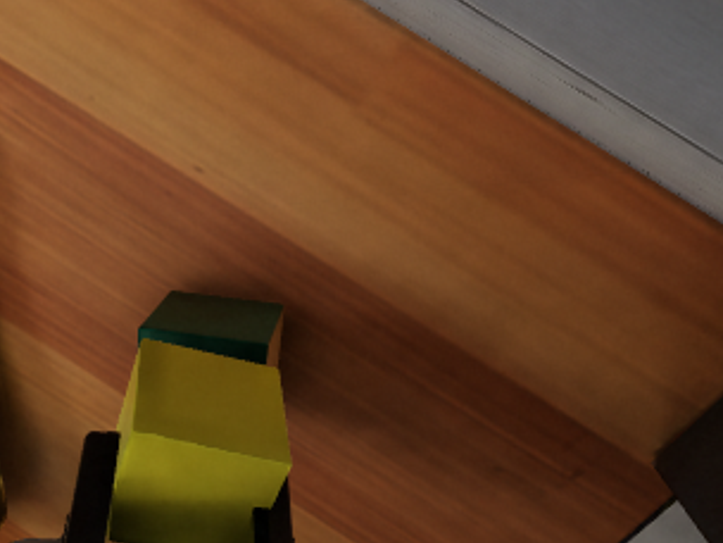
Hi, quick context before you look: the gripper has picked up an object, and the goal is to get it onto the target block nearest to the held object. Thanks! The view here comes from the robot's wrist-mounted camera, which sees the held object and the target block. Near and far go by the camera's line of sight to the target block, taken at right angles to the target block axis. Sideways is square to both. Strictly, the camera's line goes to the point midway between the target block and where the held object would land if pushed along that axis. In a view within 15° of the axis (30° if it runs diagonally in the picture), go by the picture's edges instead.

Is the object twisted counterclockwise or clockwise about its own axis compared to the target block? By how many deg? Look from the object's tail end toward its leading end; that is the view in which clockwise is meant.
Clockwise, 13 deg

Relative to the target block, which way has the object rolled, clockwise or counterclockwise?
Clockwise

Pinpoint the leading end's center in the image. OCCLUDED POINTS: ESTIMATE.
(192, 405)

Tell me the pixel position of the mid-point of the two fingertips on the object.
(179, 474)

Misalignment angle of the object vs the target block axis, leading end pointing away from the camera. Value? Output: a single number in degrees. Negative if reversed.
-7

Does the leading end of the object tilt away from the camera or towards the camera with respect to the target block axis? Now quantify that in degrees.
Towards, 7 deg

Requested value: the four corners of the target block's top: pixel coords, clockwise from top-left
(137, 326), (269, 344), (256, 464), (133, 443)

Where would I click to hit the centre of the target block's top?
(197, 396)

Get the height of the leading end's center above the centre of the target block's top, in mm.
8 mm

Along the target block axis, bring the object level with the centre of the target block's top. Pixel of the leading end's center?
(200, 390)

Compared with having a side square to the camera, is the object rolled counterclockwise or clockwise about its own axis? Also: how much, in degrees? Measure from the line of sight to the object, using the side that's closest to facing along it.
Clockwise, 15 deg

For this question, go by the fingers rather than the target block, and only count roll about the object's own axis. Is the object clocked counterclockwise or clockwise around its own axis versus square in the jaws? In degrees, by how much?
Clockwise, 9 deg

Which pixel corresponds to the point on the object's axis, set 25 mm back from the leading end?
(191, 488)

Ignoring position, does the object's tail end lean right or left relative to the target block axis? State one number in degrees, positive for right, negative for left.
17

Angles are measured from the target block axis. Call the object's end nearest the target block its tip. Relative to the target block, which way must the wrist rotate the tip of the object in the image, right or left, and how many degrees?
Right, 17 degrees

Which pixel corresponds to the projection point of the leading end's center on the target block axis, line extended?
(189, 411)

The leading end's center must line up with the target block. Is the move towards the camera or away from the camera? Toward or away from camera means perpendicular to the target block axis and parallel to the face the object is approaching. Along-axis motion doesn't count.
Away

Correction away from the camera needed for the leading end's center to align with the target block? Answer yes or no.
Yes

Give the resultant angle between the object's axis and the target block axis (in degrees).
18 deg
